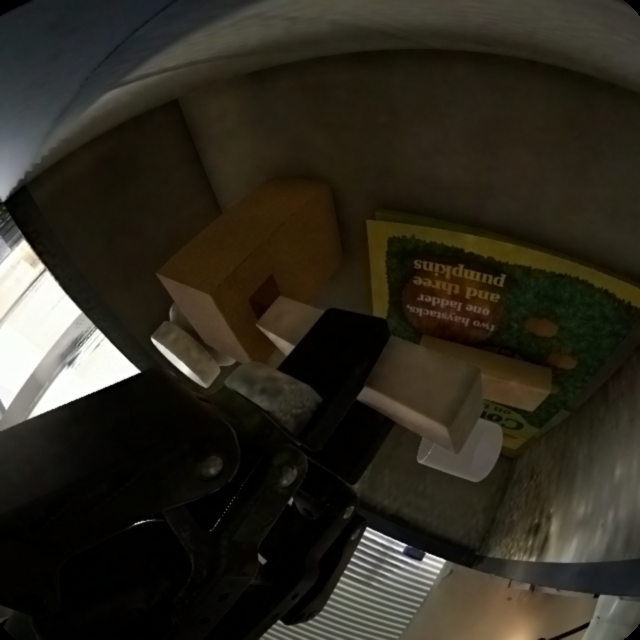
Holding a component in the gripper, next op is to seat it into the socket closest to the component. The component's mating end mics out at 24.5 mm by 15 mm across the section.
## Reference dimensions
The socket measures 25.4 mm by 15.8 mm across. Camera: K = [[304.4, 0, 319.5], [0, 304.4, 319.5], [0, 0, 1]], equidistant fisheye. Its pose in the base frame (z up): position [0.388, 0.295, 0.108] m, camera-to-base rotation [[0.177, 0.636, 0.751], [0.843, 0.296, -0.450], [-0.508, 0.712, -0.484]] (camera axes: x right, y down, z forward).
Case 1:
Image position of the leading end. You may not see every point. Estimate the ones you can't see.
[284, 328]
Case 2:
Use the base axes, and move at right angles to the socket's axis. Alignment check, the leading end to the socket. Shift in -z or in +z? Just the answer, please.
-z
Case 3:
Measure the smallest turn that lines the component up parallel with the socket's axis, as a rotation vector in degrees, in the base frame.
[-12, 0, -15]
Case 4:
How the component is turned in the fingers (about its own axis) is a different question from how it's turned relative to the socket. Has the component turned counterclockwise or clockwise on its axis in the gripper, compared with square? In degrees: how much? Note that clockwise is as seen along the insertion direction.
Counterclockwise, 6 deg
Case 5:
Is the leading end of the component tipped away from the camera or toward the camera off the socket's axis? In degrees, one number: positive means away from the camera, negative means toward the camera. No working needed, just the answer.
19
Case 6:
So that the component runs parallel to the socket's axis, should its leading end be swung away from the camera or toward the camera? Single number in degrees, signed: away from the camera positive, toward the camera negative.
-19
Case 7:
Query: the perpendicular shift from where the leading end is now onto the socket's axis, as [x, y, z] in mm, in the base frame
[-2.6, 0.0, -5.2]
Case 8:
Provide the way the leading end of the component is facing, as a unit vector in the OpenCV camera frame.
[-0.65, -0.26, 0.71]
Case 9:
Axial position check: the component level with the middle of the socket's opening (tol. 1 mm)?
No
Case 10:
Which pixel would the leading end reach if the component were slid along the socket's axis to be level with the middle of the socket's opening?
[264, 320]
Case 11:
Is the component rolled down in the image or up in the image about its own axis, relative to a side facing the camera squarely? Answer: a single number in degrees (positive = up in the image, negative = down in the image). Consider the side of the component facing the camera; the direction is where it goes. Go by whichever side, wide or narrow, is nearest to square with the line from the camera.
17
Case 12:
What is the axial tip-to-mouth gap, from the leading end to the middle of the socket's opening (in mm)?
10.7 mm
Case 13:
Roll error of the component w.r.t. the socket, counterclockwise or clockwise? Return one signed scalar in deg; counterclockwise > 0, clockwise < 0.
8
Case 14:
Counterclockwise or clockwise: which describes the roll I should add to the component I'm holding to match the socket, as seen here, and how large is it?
Clockwise, 8°.
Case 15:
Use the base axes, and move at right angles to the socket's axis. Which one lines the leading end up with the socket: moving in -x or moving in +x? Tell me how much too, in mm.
-x, 2.6 mm
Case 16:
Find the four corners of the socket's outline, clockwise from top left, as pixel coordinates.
[272, 272], [288, 313], [268, 339], [247, 299]
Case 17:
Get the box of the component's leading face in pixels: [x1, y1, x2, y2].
[254, 294, 310, 359]
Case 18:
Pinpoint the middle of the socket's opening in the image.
[269, 307]
